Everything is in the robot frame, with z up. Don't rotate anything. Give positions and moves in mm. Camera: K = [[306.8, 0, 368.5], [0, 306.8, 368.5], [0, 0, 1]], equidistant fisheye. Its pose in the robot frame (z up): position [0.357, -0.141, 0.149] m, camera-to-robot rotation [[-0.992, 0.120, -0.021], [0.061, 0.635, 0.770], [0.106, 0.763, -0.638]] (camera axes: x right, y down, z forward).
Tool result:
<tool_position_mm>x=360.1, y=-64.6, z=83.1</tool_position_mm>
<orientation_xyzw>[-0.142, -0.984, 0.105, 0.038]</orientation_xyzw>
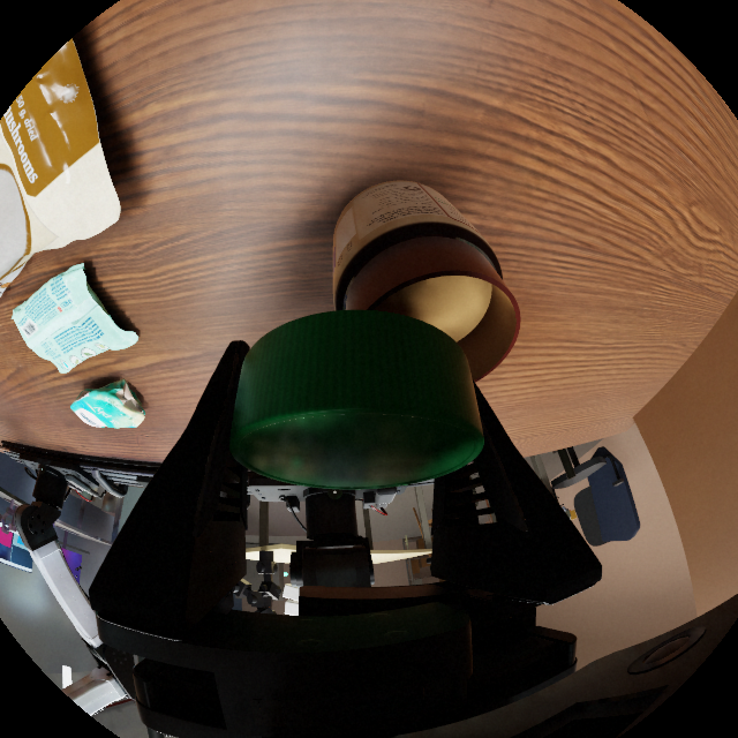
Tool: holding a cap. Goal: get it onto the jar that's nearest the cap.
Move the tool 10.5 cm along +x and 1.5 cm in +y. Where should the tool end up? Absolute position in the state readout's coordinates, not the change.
x=465.1, y=-49.6, z=83.1
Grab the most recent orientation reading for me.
[-0.142, -0.984, 0.105, 0.038]
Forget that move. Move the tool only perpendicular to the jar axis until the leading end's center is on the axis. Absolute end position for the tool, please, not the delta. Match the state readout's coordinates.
x=331.5, y=-65.9, z=83.1
